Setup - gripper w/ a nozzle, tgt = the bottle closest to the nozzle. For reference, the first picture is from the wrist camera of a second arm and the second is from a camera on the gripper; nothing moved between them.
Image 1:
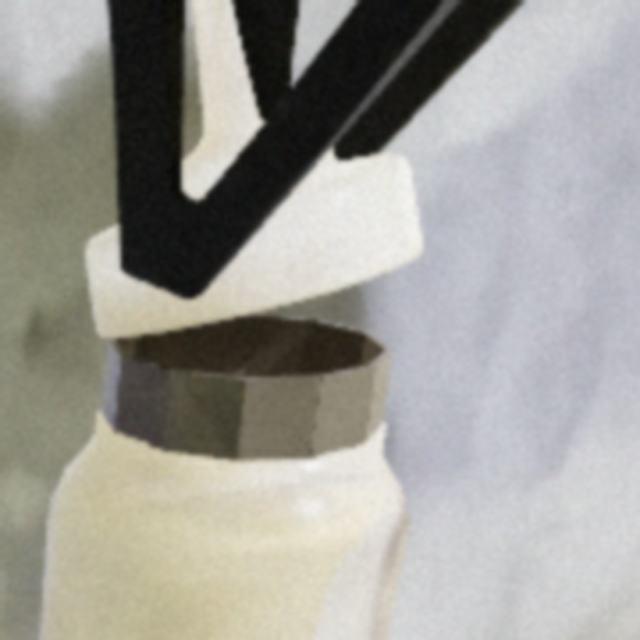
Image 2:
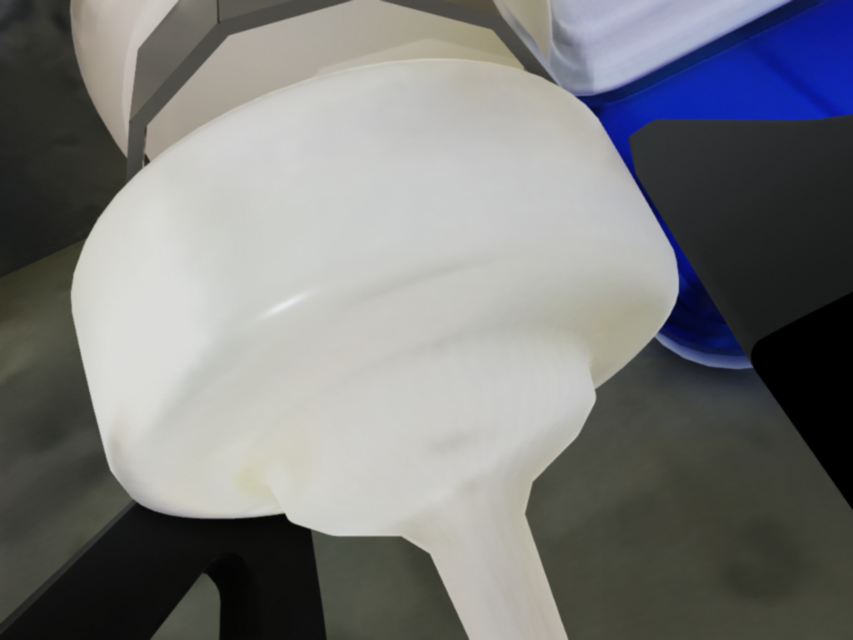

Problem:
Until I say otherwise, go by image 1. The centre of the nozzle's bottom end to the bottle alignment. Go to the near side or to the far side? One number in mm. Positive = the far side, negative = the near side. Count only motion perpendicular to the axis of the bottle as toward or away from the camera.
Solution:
0
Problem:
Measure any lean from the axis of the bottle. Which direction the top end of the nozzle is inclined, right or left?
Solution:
It is inclined to the left.
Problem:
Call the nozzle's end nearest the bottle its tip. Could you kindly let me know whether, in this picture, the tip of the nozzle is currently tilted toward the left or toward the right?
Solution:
The tip is tilted toward the right.
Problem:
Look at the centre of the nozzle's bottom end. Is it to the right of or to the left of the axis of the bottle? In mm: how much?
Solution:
right, 1 mm
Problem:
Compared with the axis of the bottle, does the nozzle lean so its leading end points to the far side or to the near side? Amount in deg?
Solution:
near side, 6 degrees
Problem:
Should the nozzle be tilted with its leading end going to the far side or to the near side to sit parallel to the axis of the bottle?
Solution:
far side
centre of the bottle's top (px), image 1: (248, 344)
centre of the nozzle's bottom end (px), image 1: (257, 296)
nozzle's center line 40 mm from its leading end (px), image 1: (219, 60)
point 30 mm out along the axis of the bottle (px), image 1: (270, 167)
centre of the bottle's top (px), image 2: (363, 211)
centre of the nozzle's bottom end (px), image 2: (368, 263)
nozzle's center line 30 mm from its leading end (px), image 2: (482, 542)
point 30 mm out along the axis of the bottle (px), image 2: (416, 440)
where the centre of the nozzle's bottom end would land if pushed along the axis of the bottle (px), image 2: (357, 212)
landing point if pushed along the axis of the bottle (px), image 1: (251, 343)
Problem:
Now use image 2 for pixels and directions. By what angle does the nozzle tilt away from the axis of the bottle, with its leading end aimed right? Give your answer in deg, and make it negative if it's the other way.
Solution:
-8
